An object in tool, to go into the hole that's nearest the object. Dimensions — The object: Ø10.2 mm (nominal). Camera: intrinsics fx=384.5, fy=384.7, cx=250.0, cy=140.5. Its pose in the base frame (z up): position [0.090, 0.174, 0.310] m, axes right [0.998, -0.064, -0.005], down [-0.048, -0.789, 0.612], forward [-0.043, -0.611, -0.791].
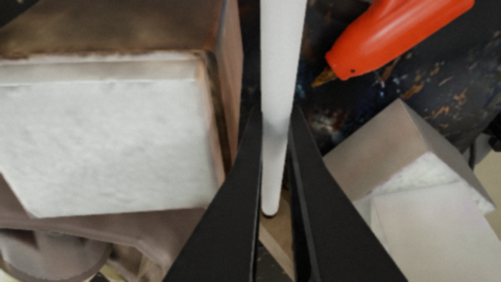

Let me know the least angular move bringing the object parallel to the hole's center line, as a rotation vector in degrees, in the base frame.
[3, 1, -2]
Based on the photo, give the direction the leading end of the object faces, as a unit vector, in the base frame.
[-0.03, -0.89, -0.46]
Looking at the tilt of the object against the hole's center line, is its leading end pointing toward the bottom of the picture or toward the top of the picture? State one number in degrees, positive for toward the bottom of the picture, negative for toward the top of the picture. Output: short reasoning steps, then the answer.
Leading end at (269, 207)
50 mm back along its center line: (271, 182)
If it were straight, that would be at (276, 186)
The difference has a component of 4.6 px toward the top of the picture
At about 1.87 px/mm, that's 4.6 / 1.87 = 2.5 mm
Its back end leans asin(2.5 / 50) = 3° that way, so its leading end points toward the bottom of the picture
Answer: 3
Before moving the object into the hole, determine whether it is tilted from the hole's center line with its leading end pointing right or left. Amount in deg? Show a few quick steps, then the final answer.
Leading end at (269, 207)
50 mm back along its center line: (271, 182)
If it were straight, that would be at (276, 186)
The difference has a component of 4.6 px left
At about 1.93 px/mm, that's 4.6 / 1.93 = 2.4 mm
Its back end leans asin(2.4 / 50) = 3° that way, so its leading end points right
Answer: Right, 3°
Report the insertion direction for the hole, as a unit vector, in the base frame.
[-0.08, -0.86, -0.50]
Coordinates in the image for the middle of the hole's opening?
(269, 210)
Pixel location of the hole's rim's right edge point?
(277, 210)
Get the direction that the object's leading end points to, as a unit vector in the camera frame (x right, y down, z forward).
[0.03, 0.42, 0.91]
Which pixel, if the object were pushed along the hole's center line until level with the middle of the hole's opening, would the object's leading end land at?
(268, 210)
